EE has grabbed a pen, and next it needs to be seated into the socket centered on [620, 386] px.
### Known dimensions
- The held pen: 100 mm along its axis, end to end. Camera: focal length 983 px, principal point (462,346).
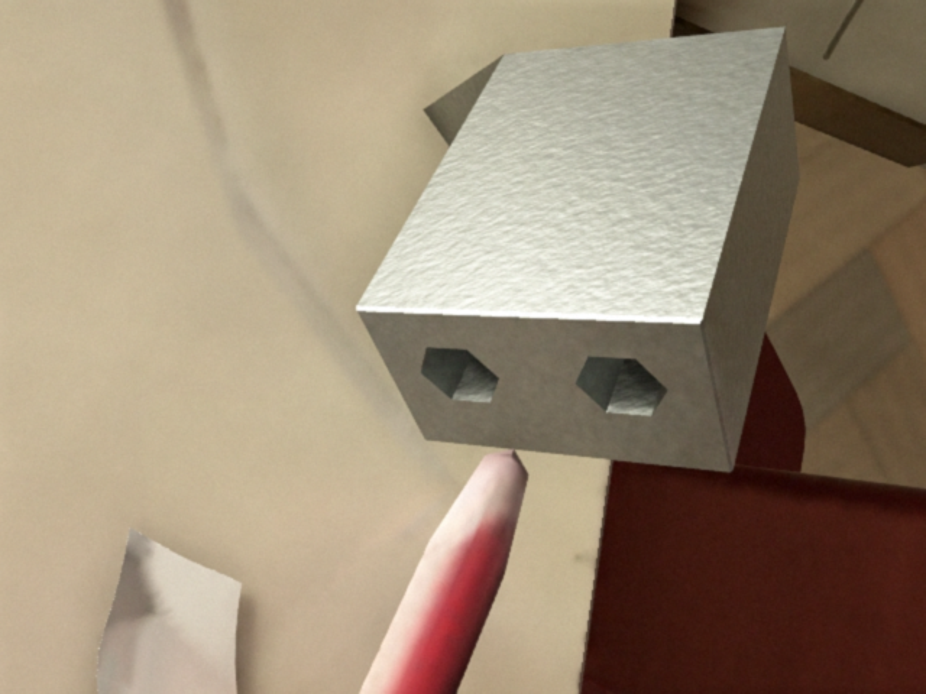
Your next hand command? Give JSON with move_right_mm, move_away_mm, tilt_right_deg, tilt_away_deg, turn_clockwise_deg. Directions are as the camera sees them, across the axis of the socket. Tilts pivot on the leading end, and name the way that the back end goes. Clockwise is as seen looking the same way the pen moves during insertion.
{"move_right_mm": 8.8, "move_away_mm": -3.7, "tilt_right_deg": 1, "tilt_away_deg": -3, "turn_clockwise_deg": 0}
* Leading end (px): (514,448)
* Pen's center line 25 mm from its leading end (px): (424,655)
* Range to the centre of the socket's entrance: 11.3 cm
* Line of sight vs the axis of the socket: 52°
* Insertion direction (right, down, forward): [0.35, -0.73, 0.59]
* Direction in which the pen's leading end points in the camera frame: [0.38, -0.75, 0.54]

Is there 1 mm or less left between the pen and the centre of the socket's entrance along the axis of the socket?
No
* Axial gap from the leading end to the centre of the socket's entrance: 1.05 cm
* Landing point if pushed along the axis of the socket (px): (542,378)
